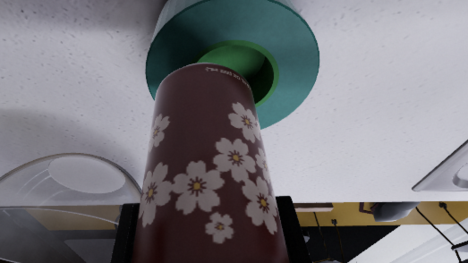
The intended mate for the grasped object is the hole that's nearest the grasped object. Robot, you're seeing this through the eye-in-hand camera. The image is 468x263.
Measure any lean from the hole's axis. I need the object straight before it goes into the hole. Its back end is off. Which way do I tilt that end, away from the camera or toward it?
Toward the camera.

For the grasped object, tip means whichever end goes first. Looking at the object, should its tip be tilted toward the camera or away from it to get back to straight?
away

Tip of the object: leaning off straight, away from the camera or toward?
Toward

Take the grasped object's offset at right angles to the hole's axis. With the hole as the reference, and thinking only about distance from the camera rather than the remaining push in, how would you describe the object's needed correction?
Further from the camera

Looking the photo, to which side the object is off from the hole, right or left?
Left
